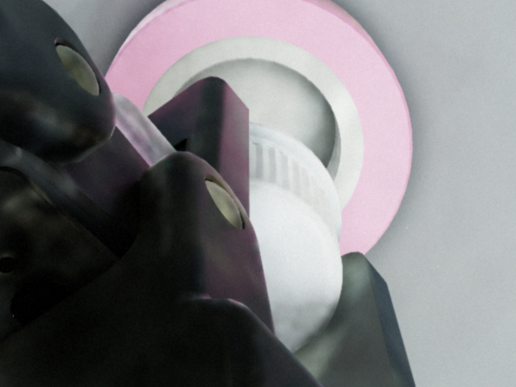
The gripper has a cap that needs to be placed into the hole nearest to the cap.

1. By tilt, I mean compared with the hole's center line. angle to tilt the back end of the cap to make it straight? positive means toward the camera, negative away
+7.4°
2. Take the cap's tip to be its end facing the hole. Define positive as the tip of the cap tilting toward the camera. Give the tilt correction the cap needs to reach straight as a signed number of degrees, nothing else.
-7.4
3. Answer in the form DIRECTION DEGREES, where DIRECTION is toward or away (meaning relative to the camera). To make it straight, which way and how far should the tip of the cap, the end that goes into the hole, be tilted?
away 7.4
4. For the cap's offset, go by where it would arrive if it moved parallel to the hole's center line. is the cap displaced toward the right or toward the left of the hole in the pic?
toward the left
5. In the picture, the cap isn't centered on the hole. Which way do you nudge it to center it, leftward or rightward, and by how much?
Rightward, 2 mm
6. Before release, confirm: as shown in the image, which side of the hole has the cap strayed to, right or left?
Left
